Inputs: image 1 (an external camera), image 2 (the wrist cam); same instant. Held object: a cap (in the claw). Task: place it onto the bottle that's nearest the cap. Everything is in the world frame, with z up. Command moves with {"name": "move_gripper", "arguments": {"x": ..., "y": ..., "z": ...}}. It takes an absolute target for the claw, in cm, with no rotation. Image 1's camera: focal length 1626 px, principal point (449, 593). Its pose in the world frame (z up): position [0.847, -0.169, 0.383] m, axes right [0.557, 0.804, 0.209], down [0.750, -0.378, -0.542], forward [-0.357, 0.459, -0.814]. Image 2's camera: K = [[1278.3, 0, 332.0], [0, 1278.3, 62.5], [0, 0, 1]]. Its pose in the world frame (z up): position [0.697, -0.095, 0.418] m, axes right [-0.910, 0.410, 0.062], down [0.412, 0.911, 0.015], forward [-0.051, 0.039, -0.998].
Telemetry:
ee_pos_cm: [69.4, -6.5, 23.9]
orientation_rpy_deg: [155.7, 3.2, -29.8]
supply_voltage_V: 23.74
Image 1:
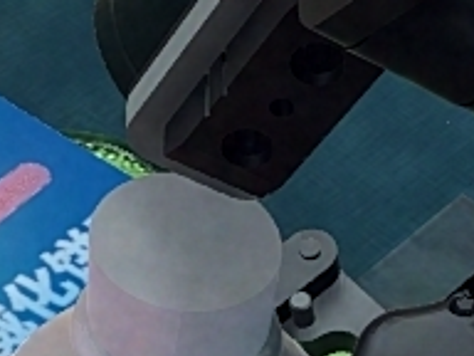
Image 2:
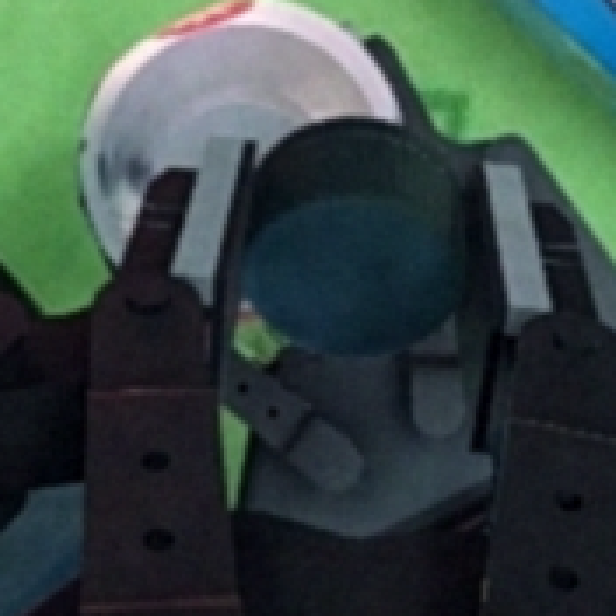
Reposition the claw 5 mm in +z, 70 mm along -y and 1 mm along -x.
{"name": "move_gripper", "arguments": {"x": 69.3, "y": -13.5, "z": 24.4}}

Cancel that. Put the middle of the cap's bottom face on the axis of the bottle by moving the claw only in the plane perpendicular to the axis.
{"name": "move_gripper", "arguments": {"x": 70.9, "y": -7.3, "z": 23.9}}

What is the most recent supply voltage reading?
23.74 V
